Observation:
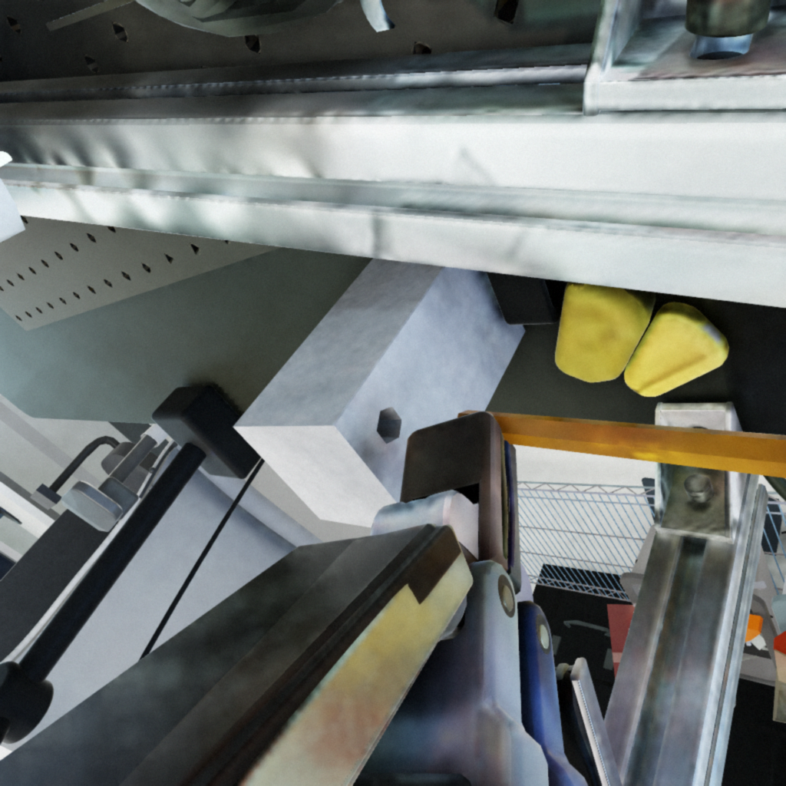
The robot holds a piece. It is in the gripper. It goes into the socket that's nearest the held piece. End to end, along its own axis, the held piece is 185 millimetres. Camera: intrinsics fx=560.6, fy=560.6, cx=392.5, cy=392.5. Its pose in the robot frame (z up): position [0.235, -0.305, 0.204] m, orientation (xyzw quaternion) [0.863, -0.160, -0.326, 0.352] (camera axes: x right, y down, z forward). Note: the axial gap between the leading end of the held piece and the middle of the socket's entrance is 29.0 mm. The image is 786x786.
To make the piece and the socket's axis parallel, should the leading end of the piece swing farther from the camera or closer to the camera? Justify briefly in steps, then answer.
Leading end at (462, 423)
50 mm back along its center line: (679, 445)
If it were straight, that would be at (683, 421)
The difference has a component of 3.8 px closer to the camera
At about 1.63 px/mm, that's 3.8 / 1.63 = 2.3 mm
Its tail end leans asin(2.3 / 50) = 3° that way, so its leading end points farther from the camera
Answer: Closer
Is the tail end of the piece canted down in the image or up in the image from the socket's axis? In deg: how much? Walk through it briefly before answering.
Leading end at (462, 423)
50 mm back along its center line: (679, 445)
If it were straight, that would be at (683, 421)
The difference has a component of 23.6 px down in the image
At about 5.46 px/mm, that's 23.6 / 5.46 = 4.3 mm
Its tail end leans asin(4.3 / 50) = 5° that way, so its leading end points up in the image
Answer: 5° down
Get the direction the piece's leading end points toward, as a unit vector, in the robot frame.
[-1.00, 0.02, -0.10]
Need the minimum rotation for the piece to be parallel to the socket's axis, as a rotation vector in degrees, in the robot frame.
[0, 5, 1]
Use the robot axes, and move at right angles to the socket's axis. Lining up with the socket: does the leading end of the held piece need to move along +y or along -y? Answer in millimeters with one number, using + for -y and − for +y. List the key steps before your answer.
Move down in the image ≈ 0.1 mm, along [0.00, -0.68, 0.74]
Move farther from the camera ≈ 4.7 mm, along [0.00, -0.74, -0.68]
y: 0.1 × -0.68 + 4.7 × -0.74 = -3.5 mm
Answer: +3.5
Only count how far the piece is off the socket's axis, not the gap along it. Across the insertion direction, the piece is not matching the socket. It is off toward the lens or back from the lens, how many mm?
Toward the lens, 4.7 mm.
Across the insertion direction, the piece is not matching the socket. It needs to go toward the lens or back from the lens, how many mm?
Back from the lens, 4.7 mm.
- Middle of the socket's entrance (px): (389, 425)
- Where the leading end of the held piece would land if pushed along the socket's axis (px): (377, 424)
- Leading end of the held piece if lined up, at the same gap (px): (473, 424)
